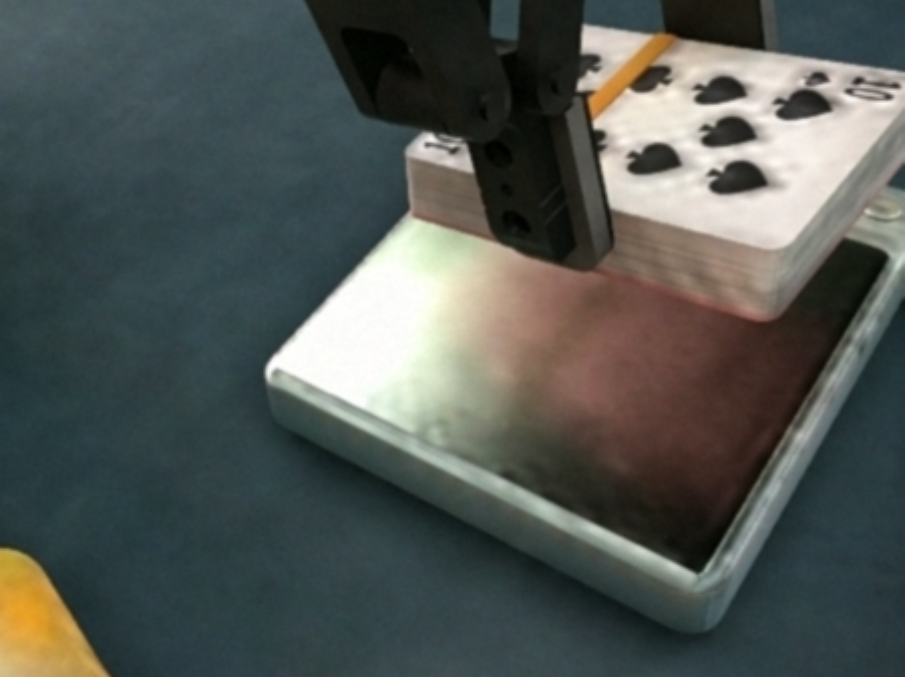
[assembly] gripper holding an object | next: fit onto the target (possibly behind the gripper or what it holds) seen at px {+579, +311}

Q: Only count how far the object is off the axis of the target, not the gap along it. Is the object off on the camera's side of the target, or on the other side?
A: the other side
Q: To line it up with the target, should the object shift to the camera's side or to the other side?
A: the camera's side
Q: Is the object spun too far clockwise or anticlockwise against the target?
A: clockwise
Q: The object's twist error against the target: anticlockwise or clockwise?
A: The twist error is clockwise.
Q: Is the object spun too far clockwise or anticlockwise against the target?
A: clockwise
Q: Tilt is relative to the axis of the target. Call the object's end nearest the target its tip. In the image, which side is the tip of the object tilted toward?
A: Right
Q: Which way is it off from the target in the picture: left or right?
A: Right
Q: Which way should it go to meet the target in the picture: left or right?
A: Left
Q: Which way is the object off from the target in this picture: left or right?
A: right
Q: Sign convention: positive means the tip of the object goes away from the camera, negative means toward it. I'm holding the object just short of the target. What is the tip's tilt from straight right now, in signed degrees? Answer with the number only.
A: -5
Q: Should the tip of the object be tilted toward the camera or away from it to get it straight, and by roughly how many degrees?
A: Away from the camera, 5°
